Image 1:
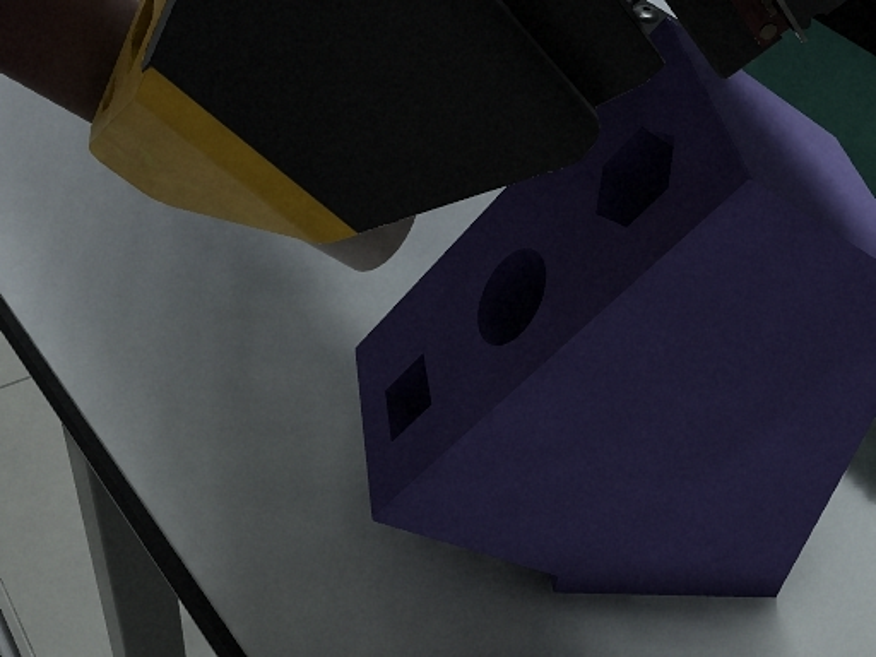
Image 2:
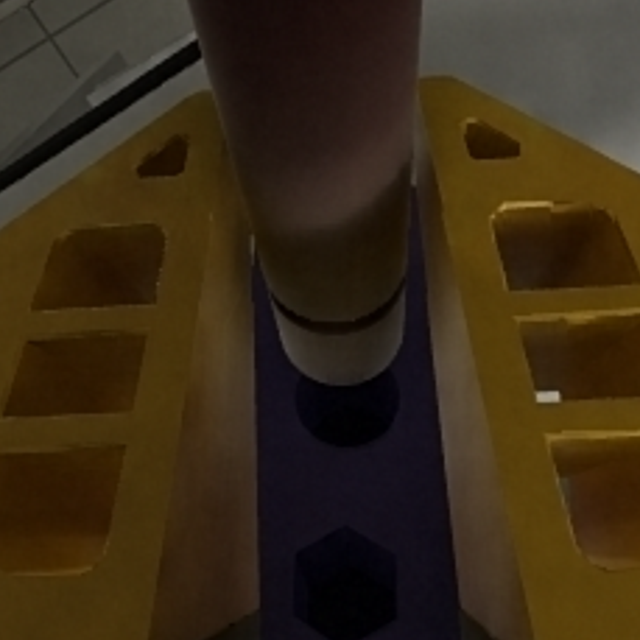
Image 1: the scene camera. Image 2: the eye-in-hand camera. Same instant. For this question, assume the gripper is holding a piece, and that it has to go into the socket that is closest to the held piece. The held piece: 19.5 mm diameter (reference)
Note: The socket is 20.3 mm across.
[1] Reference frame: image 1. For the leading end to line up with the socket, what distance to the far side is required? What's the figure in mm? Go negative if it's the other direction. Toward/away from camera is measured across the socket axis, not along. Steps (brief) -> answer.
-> Image 1: leading end at (385, 224), socket at (510, 296)
Image 2: leading end at (341, 329), socket at (347, 396)
Let g be the gap along the axis, d the offset away from image 1's camera, and s the offset downward in image 1
s ≈ -2.1 mm
In image 1 it looks 25.8 mm out along the axis: 0.83 g + 0.55 d = 25.8
In image 2 it looks 0.2 mm across the axis (right is positive): 0.88 d - 0.47 s = 0.2
Solving: g = 31.7 mm, d = -0.9 mm
So: 0.9
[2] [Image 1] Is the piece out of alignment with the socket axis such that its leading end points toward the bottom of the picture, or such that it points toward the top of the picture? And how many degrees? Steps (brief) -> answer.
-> Leading end at (385, 224)
50 mm back along its center line: (138, 76)
If it were straight, that would be at (122, 99)
The difference has a component of 27.6 px toward the top of the picture
At about 6.51 px/mm, that's 27.6 / 6.51 = 4.2 mm
Its back end leans asin(4.2 / 50) = 5° that way, so its leading end points toward the bottom of the picture
So: down, 5°
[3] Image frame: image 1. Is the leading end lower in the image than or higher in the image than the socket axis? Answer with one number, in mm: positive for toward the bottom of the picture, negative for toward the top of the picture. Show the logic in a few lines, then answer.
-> Leading end at (385, 224), socket at (510, 296)
Gap along the axis ≈ 31.6 mm
Pushed straight in, it lands at (517, 287)
Its miss has a component of 10.9 px toward the top of the picture
Scale that way ≈ 5.14 px/mm
Offset = 10.9 / 5.14 = 2.1 mm
So: -2.1
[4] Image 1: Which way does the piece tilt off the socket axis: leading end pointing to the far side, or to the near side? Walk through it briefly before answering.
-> Leading end at (385, 224)
50 mm back along its center line: (138, 76)
If it were straight, that would be at (122, 99)
The difference has a component of 3.4 px to the near side
At about 1.3 px/mm, that's 3.4 / 1.3 = 2.6 mm
Its back end leans asin(2.6 / 50) = 3° that way, so its leading end points to the far side
So: far side
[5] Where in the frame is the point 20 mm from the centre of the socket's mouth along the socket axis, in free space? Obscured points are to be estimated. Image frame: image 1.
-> (429, 258)
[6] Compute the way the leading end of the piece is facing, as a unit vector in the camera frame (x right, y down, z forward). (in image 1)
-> [0.73, 0.40, 0.56]
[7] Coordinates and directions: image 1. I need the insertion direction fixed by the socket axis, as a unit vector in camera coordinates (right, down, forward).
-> [0.79, 0.34, 0.51]
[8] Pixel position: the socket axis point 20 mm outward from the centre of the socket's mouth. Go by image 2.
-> (342, 349)
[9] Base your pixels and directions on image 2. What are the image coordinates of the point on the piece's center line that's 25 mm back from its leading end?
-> (334, 258)
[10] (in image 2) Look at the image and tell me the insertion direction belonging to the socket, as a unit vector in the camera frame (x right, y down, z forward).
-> [0.09, 0.55, 0.83]
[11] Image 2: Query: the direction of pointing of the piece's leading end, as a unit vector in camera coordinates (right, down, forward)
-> [0.09, 0.46, 0.88]
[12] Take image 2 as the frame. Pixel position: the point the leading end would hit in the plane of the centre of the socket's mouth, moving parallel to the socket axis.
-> (348, 407)
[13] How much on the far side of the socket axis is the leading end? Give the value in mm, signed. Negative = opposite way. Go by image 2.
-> -2.3
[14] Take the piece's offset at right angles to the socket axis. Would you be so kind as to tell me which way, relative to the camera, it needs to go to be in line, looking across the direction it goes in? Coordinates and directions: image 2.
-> Away from the camera
